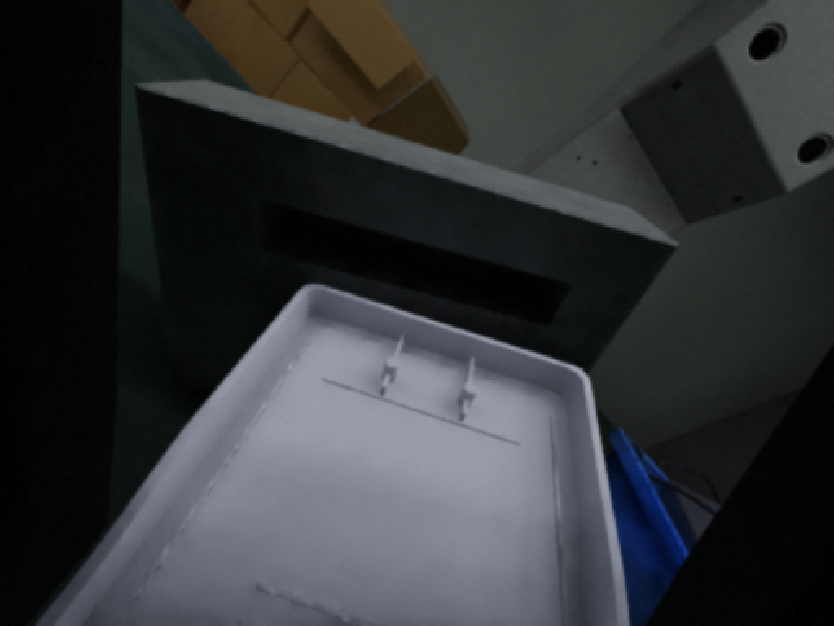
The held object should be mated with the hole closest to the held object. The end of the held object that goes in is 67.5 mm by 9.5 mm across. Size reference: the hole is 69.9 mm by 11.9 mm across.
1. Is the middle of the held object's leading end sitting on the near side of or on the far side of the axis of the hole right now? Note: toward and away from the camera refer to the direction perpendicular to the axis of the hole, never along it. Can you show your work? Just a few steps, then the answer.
Leading end at (440, 337), hole at (416, 267)
Gap along the axis ≈ 5.0 mm
Pushed straight in, it lands at (440, 325)
Its miss has a component of 56.1 px to the far side
Scale that way ≈ 3.62 px/mm
Offset = 56.1 / 3.62 = 15.5 mm
Answer: Far side

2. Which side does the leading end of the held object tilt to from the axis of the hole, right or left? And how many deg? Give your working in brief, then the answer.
Leading end at (440, 337)
50 mm back along its center line: (375, 579)
If it were straight, that would be at (440, 577)
The difference has a component of 64.4 px left
At about 7.68 px/mm, that's 64.4 / 7.68 = 8.4 mm
Its tail end leans asin(8.4 / 50) = 10° that way, so its leading end points right
Answer: Right, 10°

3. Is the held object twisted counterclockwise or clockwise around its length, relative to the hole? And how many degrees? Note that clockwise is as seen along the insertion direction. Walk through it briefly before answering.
Across its leading end, its midline runs from (310, 295) to (575, 380)
Matched to the hole, that would run from (310, 291) to (573, 383)
So it's rolled about 2° counterclockwise
Answer: Counterclockwise, 2°

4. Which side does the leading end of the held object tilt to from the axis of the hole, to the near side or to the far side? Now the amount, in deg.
Near side, 5°
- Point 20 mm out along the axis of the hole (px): (410, 316)
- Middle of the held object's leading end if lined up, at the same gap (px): (415, 278)
